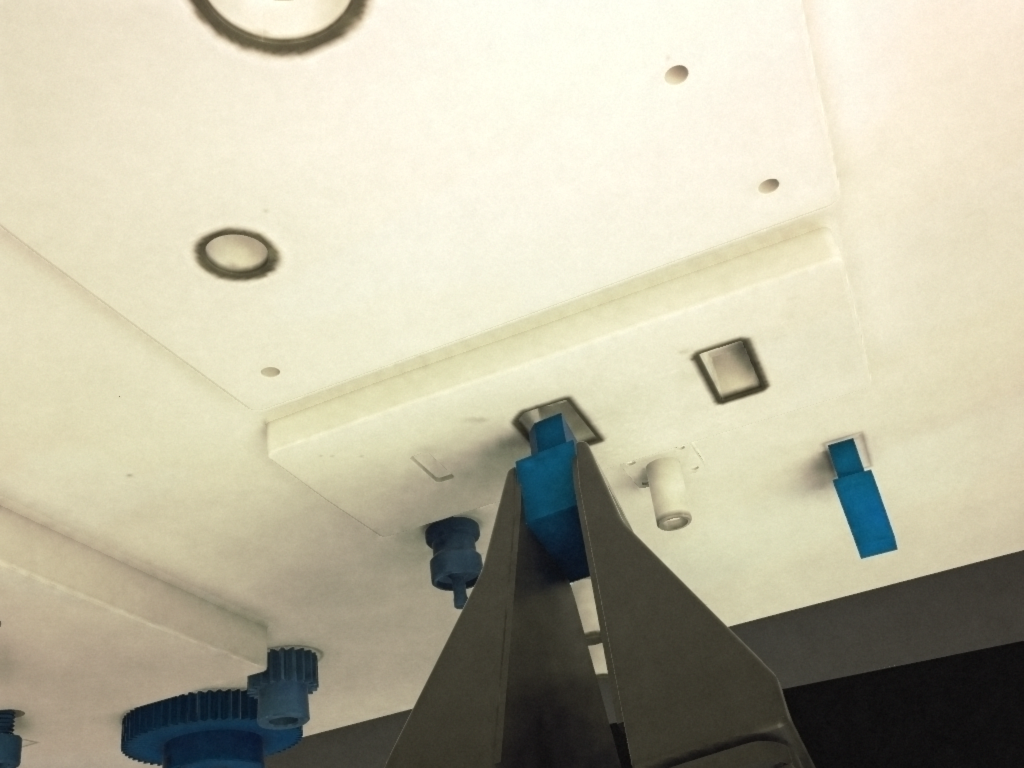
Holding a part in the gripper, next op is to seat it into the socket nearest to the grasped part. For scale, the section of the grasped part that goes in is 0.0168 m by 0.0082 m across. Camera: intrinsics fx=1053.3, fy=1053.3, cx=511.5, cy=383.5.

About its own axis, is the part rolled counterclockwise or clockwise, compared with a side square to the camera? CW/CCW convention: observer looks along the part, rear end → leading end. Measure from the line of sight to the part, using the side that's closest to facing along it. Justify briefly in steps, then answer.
Across its leading end, its midline runs from (540, 451) to (576, 438)
Square to the camera, that would run from (539, 448) to (577, 441)
So it's rolled about 15° counterclockwise
=> Counterclockwise
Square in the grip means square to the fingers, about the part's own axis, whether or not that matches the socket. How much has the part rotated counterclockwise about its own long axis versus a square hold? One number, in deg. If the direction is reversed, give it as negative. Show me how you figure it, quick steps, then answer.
Across its leading end, its midline runs from (540, 451) to (576, 438)
Square in the fingers, that would run from (540, 452) to (576, 438)
So it's rolled about 2° clockwise
=> -2
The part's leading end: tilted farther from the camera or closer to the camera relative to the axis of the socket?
Farther
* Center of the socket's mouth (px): (556, 429)
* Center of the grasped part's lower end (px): (558, 445)
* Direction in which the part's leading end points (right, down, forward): [-0.09, -0.67, 0.74]
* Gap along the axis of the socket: 3.7 mm
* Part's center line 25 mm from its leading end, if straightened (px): (578, 557)
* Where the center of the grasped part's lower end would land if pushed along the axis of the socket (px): (555, 429)
